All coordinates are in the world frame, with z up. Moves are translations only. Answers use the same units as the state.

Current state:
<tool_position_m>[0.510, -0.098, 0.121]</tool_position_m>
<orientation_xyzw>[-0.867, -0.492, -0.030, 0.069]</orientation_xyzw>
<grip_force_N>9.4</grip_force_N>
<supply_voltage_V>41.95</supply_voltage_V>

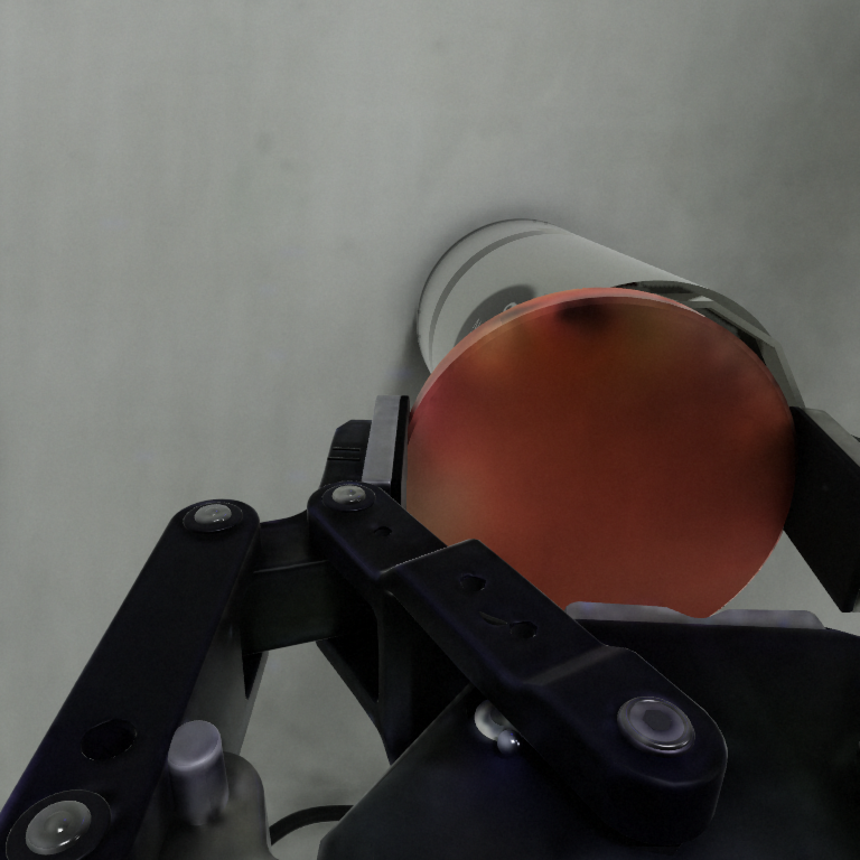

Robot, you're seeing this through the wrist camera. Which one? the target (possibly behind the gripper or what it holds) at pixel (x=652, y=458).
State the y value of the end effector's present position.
-0.098
